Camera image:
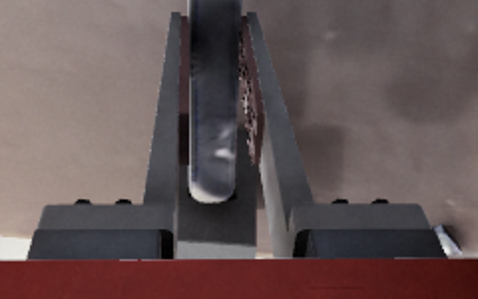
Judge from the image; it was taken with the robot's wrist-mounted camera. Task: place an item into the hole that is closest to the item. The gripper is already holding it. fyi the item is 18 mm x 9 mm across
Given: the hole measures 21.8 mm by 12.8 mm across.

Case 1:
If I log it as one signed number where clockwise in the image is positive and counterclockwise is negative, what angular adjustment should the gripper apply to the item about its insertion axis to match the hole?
8°
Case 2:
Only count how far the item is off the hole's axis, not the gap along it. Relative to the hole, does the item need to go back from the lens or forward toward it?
Back from the lens, 8.4 mm.
